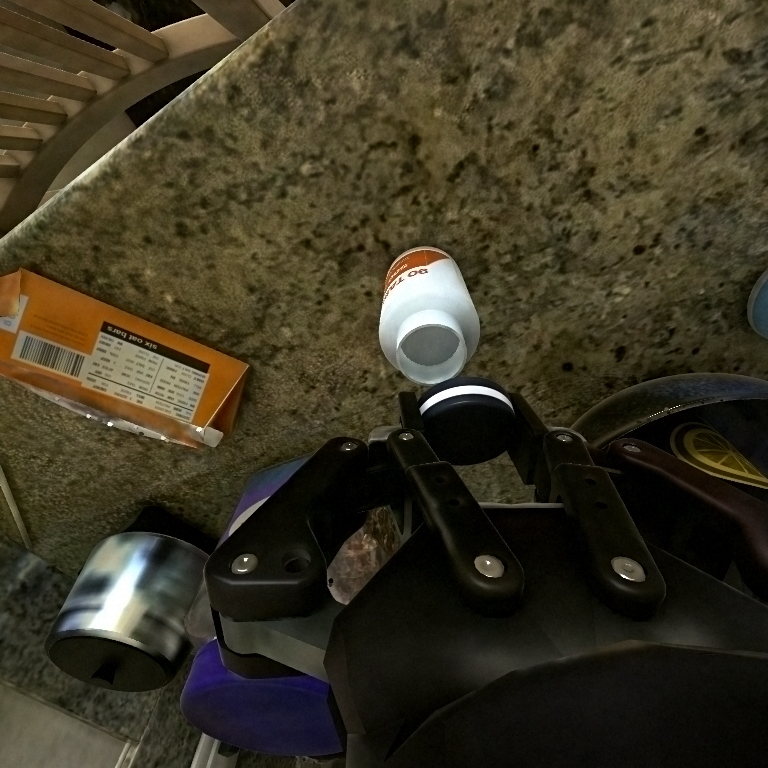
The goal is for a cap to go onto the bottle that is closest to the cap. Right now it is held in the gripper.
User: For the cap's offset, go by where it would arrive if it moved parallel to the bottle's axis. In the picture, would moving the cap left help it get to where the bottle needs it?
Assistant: Yes

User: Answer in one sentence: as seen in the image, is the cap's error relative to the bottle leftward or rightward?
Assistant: Its error is rightward.

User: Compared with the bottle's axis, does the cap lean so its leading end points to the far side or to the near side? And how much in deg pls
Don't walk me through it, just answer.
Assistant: Near side, 12.1°

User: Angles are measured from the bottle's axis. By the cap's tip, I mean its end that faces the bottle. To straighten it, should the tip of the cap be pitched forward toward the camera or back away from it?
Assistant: The tip should be pitched back away from the camera.

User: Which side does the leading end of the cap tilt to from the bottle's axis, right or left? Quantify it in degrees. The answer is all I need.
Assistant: 0.0°

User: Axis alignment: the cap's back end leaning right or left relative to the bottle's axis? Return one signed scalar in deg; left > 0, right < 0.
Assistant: 0.0

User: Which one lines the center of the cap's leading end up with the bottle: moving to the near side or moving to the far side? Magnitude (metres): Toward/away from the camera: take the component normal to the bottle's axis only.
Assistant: Near side, 0.0156 m

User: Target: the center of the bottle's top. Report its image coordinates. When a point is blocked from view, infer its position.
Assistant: (431, 356)

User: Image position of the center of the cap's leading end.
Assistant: (461, 410)

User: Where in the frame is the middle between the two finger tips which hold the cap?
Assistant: (458, 412)

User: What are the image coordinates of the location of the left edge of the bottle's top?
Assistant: (397, 362)

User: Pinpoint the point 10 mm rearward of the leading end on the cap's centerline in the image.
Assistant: (465, 429)

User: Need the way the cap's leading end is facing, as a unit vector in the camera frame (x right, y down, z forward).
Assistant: [0.00, -0.69, 0.72]

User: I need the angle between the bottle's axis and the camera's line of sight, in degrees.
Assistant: 28.1°

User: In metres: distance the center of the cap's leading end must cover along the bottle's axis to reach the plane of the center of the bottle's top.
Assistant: 0.0228 m

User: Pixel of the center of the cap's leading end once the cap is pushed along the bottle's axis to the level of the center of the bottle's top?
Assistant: (456, 382)

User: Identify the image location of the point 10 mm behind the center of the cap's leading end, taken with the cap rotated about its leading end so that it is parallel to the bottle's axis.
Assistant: (464, 425)

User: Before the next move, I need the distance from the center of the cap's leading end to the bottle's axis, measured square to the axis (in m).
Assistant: 0.0181 m
